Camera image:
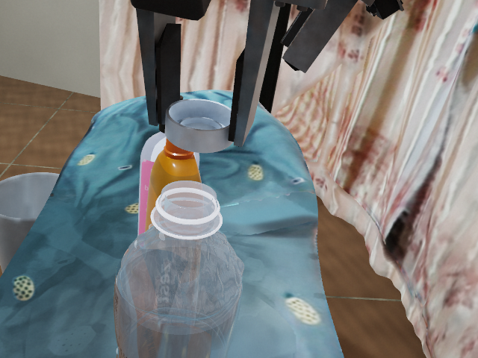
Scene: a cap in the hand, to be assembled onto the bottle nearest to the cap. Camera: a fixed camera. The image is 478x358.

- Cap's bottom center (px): (199, 135)
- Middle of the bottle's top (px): (189, 194)
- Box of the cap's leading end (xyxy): [164, 119, 233, 154]
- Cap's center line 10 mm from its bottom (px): (201, 117)
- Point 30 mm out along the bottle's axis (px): (194, 143)
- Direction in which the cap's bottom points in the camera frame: [-0.13, 0.82, 0.56]
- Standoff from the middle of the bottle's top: 36.2 mm
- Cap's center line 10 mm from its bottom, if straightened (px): (201, 117)
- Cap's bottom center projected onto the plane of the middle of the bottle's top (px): (193, 197)
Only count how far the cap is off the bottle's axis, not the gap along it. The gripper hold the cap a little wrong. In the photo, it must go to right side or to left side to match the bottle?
Left side
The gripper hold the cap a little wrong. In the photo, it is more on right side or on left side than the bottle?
Right side
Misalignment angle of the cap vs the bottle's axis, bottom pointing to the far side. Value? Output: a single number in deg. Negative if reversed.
6
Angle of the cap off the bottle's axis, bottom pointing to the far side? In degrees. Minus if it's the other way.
6
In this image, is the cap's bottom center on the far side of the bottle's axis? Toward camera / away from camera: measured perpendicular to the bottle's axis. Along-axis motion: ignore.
No
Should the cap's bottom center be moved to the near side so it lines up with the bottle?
No
